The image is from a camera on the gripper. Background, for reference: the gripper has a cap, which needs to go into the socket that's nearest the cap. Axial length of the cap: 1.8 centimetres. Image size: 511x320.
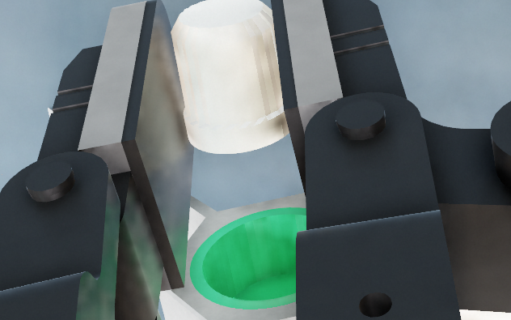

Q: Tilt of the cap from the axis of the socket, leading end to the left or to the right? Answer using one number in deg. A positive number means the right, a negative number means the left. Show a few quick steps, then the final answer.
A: Leading end at (243, 126)
10 mm back along its center line: (231, 62)
If it were straight, that would be at (230, 63)
The difference has a component of 1.1 px to the right
At about 7.21 px/mm, that's 1.1 / 7.21 = 0.2 mm
Its back end leans asin(0.2 / 10) = 1° that way, so its leading end points to the left
So: -1
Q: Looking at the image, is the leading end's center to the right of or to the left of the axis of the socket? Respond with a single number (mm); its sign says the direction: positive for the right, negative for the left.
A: -0.3
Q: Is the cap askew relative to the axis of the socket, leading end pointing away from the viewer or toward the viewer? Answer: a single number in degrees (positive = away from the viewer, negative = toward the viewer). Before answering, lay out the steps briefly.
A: If it were straight, the cap would be seen about 63° from end-on
It's seen about 64° from end-on
Its back end leans 64 - 63 = 1° away from the viewer, so its leading end points toward the viewer
So: -1
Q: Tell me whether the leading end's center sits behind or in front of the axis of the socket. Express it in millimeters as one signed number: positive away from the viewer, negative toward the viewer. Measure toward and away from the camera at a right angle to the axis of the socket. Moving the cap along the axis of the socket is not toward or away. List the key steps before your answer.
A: Leading end at (243, 126), socket at (272, 255)
Gap along the axis ≈ 17.0 mm
Pushed straight in, it lands at (264, 226)
Its miss has a component of 29.1 px away from the viewer
Scale that way ≈ 3.94 px/mm
Offset = 29.1 / 3.94 = 7.4 mm
So: 7.4
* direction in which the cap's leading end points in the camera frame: [0.17, 0.93, 0.34]
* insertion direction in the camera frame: [0.18, 0.92, 0.36]
